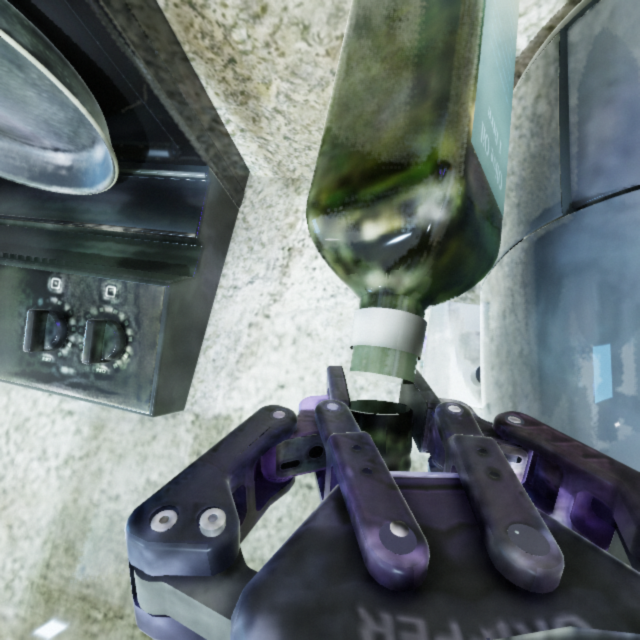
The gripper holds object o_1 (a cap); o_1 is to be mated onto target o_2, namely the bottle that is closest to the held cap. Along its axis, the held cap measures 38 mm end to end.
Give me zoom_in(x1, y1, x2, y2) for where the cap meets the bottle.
zoom_in(320, 330, 450, 460)
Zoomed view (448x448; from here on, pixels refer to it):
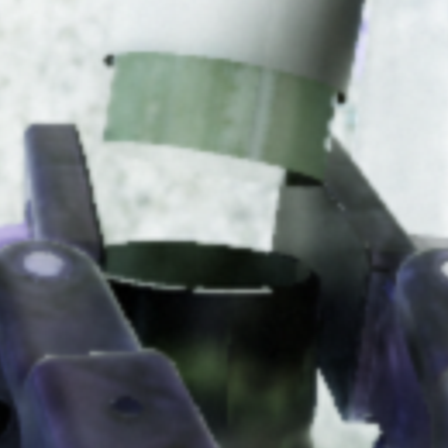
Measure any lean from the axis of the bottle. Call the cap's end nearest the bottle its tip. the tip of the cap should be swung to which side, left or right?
right
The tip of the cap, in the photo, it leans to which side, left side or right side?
left
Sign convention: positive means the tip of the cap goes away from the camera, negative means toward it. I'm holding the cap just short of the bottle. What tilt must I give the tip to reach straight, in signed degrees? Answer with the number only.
13
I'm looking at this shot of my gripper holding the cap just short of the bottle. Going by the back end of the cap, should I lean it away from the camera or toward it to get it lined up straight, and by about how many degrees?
Toward the camera, 13°
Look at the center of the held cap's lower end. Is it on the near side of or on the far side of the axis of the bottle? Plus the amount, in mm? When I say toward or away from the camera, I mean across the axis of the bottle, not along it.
Can't tell exactly from this view: somewhere between 10 mm to the near side and 8 mm to the far side. A closer look or another angle would help.
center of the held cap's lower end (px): (194, 263)
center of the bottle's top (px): (210, 165)
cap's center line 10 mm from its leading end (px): (191, 343)
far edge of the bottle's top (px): (208, 175)
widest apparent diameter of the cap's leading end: 248 px
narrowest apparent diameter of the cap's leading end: 50 px
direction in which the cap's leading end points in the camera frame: [0.04, -1.00, 0.03]
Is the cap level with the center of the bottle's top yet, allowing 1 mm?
no
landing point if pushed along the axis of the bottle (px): (208, 169)
